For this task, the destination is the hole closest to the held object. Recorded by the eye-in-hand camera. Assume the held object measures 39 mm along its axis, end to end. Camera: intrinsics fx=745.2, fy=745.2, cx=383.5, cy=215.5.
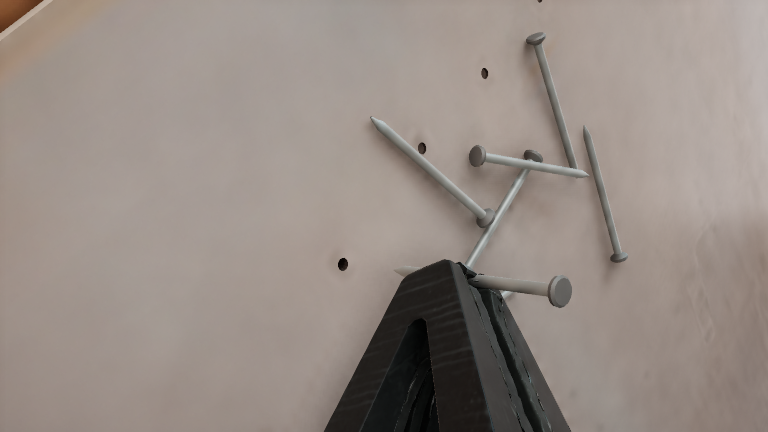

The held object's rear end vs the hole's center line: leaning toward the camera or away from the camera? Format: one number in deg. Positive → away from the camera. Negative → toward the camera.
-5
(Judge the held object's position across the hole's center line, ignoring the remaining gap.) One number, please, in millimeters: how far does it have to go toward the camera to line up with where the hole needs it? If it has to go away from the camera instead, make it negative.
+6.4 mm
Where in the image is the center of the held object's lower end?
(394, 270)
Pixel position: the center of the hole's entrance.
(343, 264)
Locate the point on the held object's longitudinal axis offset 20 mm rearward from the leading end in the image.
(471, 280)
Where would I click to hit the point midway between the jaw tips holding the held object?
(447, 286)
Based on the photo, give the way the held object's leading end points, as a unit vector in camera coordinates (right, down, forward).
[-0.62, -0.02, 0.79]
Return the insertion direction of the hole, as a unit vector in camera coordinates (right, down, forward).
[-0.68, -0.03, 0.73]
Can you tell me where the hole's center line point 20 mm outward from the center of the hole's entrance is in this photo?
(420, 273)
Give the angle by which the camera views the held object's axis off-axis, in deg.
39
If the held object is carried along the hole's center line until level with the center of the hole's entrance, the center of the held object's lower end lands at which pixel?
(368, 267)
